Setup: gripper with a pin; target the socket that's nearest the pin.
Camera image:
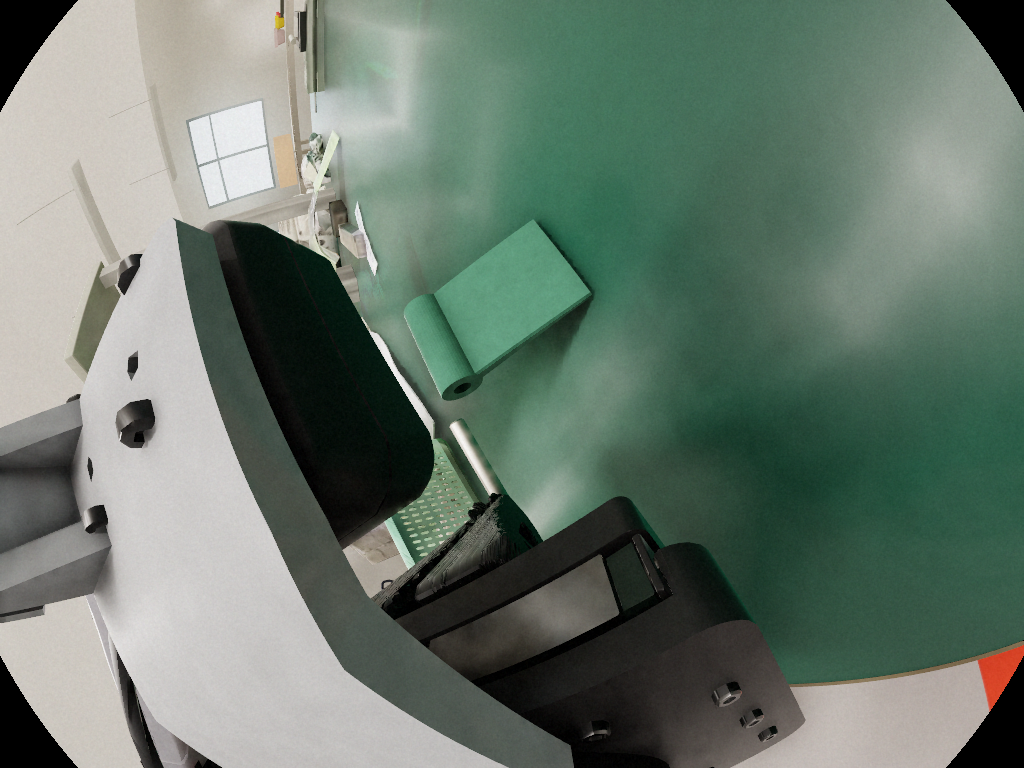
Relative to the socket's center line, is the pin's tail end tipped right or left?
right
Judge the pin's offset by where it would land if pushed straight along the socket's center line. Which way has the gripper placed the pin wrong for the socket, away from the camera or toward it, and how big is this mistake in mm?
Away from the camera, 11.1 mm.
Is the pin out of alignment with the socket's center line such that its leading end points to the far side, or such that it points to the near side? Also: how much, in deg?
11° to the near side
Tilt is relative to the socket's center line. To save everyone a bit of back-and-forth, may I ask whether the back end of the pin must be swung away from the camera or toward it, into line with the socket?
Toward
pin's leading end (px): (455, 421)
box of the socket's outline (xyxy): [453, 382, 471, 393]
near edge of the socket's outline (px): (461, 384)
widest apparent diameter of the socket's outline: 19 px
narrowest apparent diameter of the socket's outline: 8 px
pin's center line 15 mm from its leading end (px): (475, 456)
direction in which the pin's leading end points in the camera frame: [-0.51, -0.84, 0.16]
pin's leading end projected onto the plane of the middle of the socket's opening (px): (449, 407)
